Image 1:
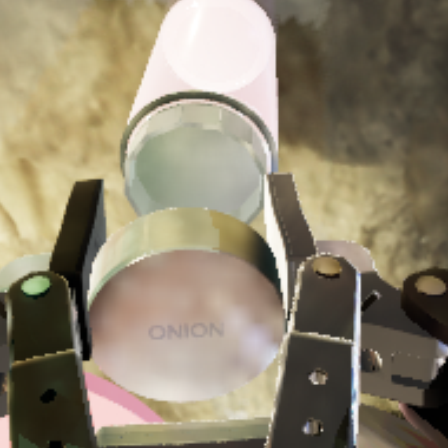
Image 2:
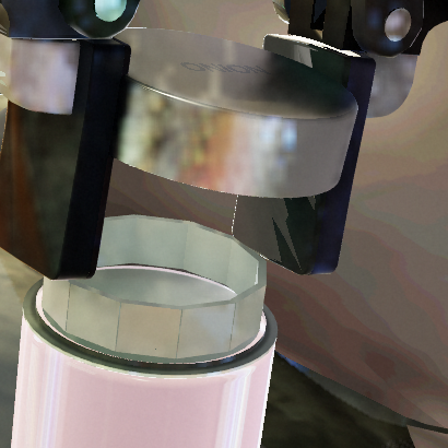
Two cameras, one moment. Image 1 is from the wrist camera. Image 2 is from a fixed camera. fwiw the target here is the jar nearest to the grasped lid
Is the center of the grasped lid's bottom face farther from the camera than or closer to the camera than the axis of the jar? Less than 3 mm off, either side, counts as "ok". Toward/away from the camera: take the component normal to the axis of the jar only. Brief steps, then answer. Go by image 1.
Image 1: leading end at [185, 284], jar at [195, 184]
Image 2: leading end at [205, 146], jar at [157, 259]
Let g be the gap along the axis, d the offset away from image 1's camera, and s the offset to the right in image 1
s ≈ 1.2 mm
In image 1 it looks 22.0 mm out along the axis: 0.59 g + 0.8 d = 22.0
In image 2 it looks 18.6 mm out along the axis: 0.91 g - 0.36 d + 0.18 s = 18.6
Solving: g = 24.1 mm, d = 9.8 mm
Answer: farther
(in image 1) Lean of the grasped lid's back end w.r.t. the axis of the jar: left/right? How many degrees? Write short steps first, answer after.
Leading end at [185, 284]
10 mm back along its center line: [185, 319]
If it were straight, that would be at [180, 319]
The difference has a component of 5.5 px right
At about 4.65 px/mm, that's 5.5 / 4.65 = 1.2 mm
Its back end leans asin(1.2 / 10) = 7° that way, so its leading end points left
Answer: 7° right
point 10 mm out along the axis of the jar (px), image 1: [191, 210]
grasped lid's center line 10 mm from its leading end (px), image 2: [219, 86]
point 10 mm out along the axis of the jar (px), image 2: [164, 204]
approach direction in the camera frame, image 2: [-0.12, 0.91, 0.40]
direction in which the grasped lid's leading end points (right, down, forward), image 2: [-0.22, 0.91, 0.34]
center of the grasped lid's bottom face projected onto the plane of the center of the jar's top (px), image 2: [188, 283]
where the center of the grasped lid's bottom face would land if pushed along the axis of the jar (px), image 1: [195, 216]
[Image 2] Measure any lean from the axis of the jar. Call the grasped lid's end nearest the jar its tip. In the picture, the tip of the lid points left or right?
left
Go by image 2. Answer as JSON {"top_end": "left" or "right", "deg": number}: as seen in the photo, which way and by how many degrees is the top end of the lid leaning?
{"top_end": "right", "deg": 6}
